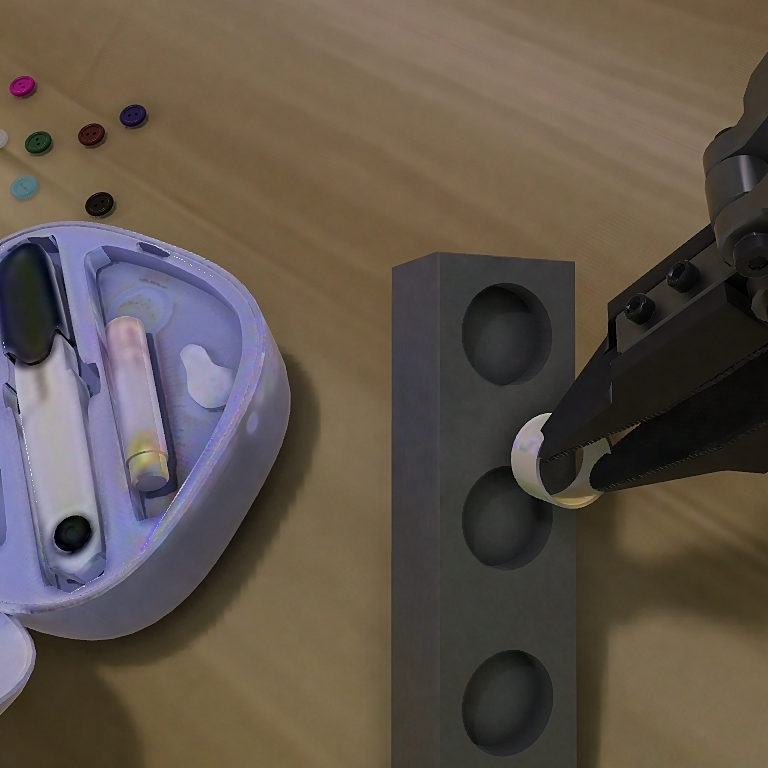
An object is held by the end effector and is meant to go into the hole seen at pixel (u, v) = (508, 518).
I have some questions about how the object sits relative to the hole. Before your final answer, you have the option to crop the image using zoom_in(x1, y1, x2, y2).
zoom_in(350, 220, 750, 620)
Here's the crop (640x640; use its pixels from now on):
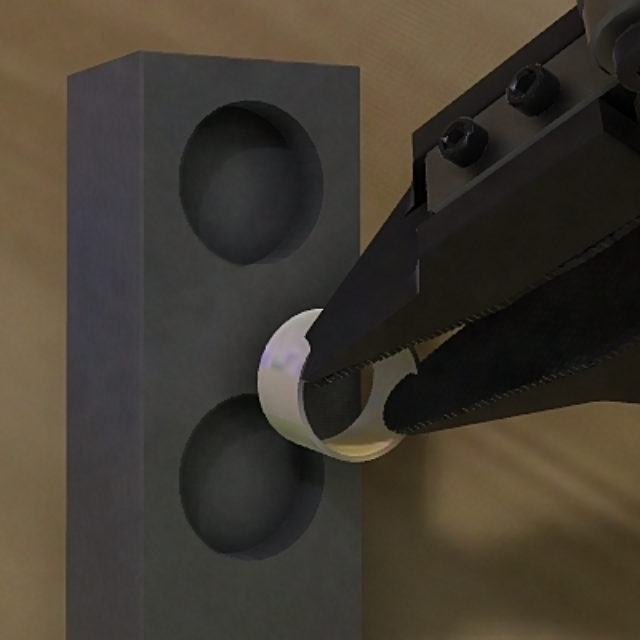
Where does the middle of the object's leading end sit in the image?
(319, 377)
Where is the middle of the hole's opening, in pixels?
(253, 476)
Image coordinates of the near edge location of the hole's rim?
(179, 466)
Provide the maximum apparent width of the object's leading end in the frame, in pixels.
139 px
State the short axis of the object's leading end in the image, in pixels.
119 px
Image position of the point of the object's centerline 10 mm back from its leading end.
(357, 388)
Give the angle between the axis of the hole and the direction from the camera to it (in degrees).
31 deg
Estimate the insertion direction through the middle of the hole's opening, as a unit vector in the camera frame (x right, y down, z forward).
[-0.38, 0.02, 0.92]
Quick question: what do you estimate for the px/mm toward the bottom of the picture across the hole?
7.1
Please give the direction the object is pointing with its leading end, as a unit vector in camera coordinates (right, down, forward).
[-0.35, -0.08, 0.93]
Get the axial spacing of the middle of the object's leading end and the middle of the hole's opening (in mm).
5.0 mm
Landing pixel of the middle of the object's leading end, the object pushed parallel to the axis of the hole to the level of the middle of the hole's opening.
(300, 375)
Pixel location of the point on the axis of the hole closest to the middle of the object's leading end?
(271, 481)
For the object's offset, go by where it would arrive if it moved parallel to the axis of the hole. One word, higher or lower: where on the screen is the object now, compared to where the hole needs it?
higher
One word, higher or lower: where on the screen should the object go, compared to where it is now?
lower
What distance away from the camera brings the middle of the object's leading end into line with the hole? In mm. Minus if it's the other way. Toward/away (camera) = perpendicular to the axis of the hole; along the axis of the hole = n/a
-5.2
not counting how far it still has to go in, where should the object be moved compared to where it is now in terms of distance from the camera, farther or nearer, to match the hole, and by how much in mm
nearer, 5.2 mm
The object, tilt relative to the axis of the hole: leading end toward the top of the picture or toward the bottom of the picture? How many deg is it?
Up, 6 deg
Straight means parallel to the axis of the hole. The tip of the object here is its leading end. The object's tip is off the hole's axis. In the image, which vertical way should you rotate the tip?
Down
